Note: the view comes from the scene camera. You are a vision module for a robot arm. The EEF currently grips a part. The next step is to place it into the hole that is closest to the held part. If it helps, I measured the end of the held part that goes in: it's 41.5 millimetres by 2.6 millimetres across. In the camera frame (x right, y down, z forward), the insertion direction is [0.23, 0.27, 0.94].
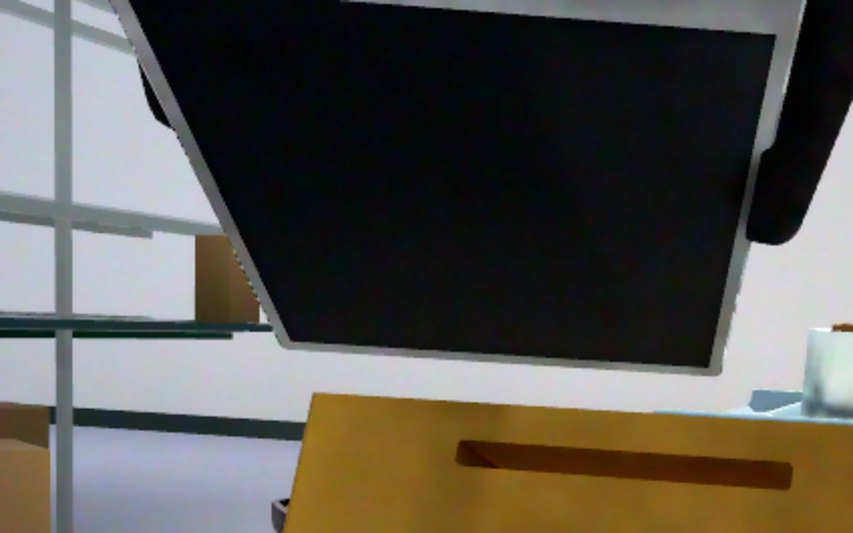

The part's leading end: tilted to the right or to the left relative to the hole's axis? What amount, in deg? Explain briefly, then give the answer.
Leading end at (504, 354)
30 mm back along its center line: (477, 183)
If it were straight, that would be at (357, 212)
The difference has a component of 111.0 px to the right
At about 12.53 px/mm, that's 111.0 / 12.53 = 8.9 mm
Its tail end leans asin(8.9 / 30) = 17° that way, so its leading end points to the left
Answer: left, 17 degrees
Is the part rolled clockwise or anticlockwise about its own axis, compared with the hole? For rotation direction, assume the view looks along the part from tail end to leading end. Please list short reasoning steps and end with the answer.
Across its leading end, its midline runs from (283, 341) to (721, 366)
Matched to the hole, that would run from (288, 319) to (719, 389)
So it's rolled about 6° anticlockwise
Answer: anticlockwise
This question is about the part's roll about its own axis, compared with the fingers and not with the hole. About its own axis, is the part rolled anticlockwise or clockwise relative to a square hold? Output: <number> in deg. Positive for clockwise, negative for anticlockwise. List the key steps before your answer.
Across its leading end, its midline runs from (283, 341) to (721, 366)
Square in the fingers, that would run from (290, 313) to (718, 394)
So it's rolled about 8° anticlockwise
Answer: -8
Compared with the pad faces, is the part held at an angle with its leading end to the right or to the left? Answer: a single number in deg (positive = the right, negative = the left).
0
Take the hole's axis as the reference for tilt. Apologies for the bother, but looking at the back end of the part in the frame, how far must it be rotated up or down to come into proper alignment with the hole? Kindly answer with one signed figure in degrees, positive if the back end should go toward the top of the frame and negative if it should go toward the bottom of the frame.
-4°
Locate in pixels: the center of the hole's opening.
(618, 464)
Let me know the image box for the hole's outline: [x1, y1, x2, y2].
[454, 439, 793, 490]
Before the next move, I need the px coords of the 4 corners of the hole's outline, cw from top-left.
(458, 439), (793, 462), (790, 490), (454, 465)
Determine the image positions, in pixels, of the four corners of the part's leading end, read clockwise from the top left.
(285, 329), (722, 355), (721, 378), (282, 352)
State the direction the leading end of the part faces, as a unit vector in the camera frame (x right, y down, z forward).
[-0.07, 0.34, 0.94]
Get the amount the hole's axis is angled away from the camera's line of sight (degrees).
24 degrees
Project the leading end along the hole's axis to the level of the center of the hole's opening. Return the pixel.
(616, 462)
